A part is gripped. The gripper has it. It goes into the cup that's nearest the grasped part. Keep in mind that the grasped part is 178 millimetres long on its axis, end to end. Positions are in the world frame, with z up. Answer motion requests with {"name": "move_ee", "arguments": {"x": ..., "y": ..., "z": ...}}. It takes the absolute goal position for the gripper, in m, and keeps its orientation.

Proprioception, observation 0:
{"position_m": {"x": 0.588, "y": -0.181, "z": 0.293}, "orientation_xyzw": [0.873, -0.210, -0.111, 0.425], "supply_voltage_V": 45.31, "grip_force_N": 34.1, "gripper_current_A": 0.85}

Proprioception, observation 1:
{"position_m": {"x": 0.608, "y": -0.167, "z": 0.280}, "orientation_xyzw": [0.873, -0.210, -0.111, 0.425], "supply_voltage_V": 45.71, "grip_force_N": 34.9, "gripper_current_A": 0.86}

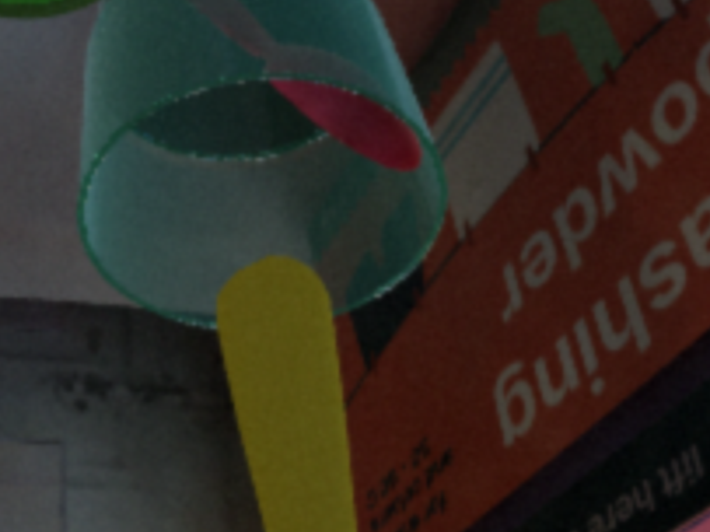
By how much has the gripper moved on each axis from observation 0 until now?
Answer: {"x": 0.020, "y": 0.014, "z": -0.013}
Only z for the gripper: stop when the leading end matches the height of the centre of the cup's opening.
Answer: {"name": "move_ee", "arguments": {"x": 0.608, "y": -0.167, "z": 0.266}}
